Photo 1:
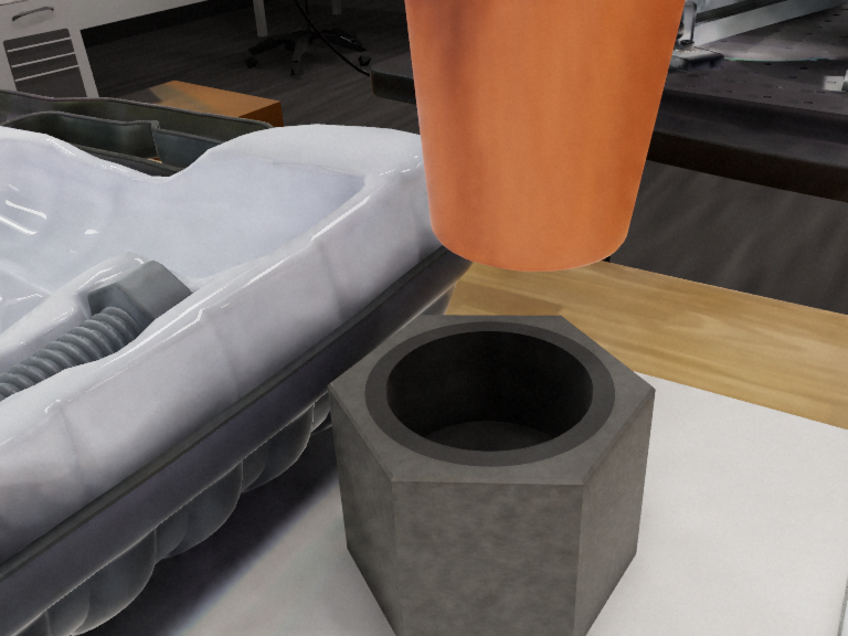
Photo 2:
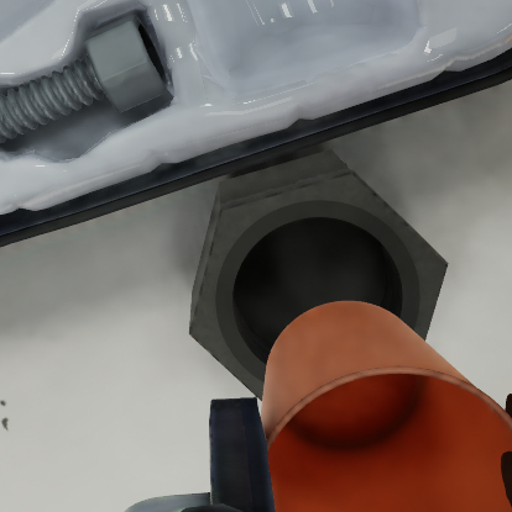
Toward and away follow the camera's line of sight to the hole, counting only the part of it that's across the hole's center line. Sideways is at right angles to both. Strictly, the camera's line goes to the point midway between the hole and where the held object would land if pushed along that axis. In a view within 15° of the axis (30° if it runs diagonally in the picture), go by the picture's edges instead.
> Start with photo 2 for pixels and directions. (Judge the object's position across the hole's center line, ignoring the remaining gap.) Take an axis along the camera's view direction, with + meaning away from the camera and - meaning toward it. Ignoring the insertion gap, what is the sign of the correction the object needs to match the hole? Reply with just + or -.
-

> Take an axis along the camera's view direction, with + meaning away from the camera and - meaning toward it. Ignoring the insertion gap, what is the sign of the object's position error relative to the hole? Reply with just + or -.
+

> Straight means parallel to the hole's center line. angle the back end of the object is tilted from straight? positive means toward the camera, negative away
-2°
